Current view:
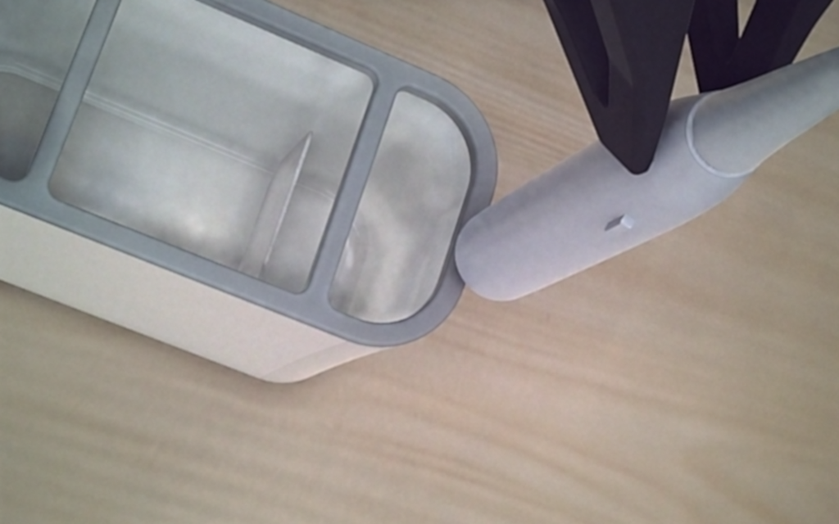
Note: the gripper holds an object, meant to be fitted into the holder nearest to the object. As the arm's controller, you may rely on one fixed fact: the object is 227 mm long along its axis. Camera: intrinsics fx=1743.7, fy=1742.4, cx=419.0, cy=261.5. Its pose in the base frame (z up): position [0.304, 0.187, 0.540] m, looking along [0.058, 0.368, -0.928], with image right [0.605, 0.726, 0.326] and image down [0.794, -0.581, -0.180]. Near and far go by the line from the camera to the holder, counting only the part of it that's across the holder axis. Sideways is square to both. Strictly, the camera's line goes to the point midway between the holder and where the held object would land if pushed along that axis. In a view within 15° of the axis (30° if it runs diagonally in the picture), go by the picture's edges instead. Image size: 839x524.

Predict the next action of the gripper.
Swing the object's rear end 5 degrees away from the camera, pivoting on its leading end. Shift the object 0.0216 m up in the image and 0.0128 m towards the camera. Then slide it straight in.

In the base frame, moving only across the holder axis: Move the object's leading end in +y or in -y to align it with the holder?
-y

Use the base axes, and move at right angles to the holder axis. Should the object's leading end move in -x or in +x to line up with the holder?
-x

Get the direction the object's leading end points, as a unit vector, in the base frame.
[0.02, 0.08, -1.00]

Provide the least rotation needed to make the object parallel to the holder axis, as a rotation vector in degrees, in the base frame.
[-5, 1, 0]

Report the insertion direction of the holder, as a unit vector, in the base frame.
[0.00, 0.00, -1.00]

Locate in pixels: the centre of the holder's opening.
[412, 211]

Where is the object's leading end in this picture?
[497, 256]

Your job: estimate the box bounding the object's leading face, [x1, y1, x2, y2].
[454, 211, 541, 301]

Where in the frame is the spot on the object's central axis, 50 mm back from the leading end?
[559, 223]

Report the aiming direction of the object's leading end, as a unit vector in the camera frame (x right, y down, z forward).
[-0.25, 0.15, 0.96]

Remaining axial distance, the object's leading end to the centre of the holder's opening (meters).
0.0054 m

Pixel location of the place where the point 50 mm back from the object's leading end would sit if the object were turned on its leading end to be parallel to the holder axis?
[575, 217]

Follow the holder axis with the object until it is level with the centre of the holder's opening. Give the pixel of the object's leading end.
[490, 259]
